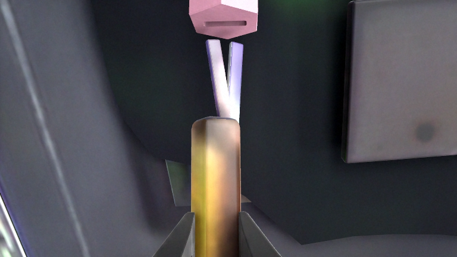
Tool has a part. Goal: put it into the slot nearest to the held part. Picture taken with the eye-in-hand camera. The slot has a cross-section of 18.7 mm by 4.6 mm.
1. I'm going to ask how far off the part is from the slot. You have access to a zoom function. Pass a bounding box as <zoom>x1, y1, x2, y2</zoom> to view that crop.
<zoom>110, 0, 310, 200</zoom>
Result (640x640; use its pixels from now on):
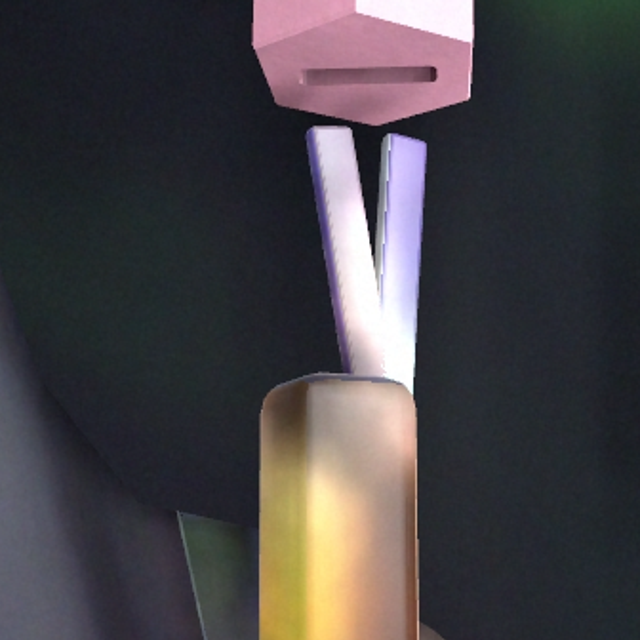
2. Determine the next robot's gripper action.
Roll the part 30° counterclockwise, as seen from its back end. Then slide it straight in.
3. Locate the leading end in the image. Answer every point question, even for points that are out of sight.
[367, 130]
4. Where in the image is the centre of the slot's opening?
[367, 76]
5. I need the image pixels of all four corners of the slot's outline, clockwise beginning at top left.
[295, 69], [436, 65], [437, 82], [300, 85]
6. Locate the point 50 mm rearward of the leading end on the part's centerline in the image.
[367, 506]
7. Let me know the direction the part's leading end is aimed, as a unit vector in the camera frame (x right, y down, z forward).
[0.00, -0.99, 0.11]
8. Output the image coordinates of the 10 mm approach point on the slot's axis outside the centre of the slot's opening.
[366, 147]
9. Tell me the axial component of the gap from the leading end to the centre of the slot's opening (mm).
7.5 mm
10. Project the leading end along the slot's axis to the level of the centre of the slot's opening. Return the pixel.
[368, 77]
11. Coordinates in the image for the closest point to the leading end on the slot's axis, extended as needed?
[366, 129]
